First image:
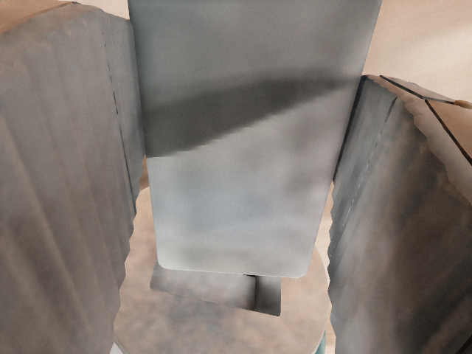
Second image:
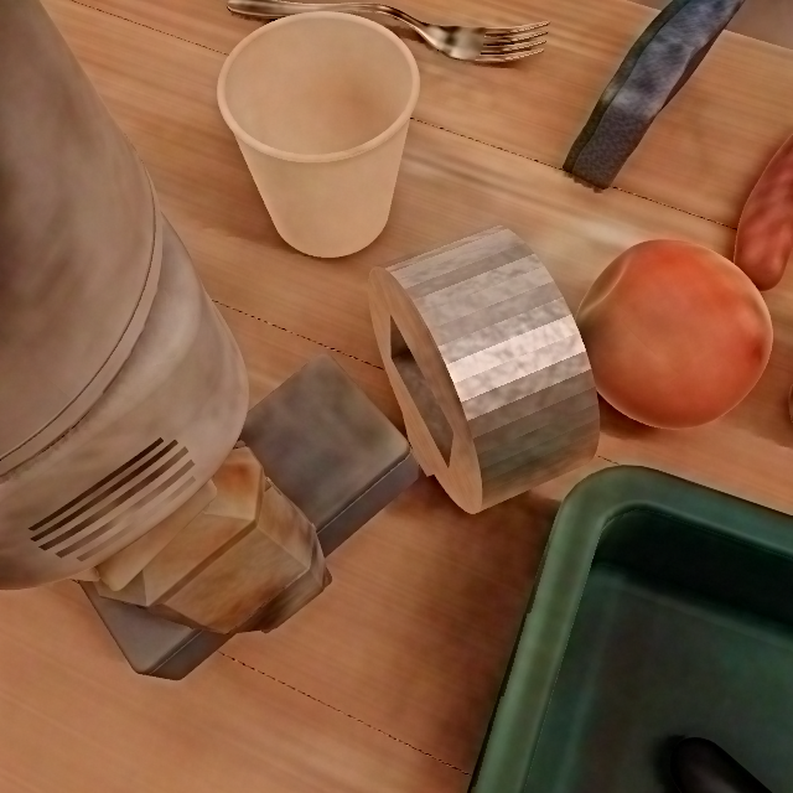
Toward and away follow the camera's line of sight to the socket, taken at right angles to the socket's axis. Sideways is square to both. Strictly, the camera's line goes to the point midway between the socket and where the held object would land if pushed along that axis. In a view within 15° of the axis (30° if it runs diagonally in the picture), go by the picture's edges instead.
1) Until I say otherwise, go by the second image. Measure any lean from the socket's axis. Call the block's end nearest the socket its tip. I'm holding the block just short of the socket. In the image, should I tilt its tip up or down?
Down
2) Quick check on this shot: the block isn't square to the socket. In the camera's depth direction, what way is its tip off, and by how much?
Toward the camera, 4°
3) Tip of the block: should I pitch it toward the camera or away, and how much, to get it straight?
Away, 4°
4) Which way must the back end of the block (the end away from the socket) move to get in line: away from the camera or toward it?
Toward it
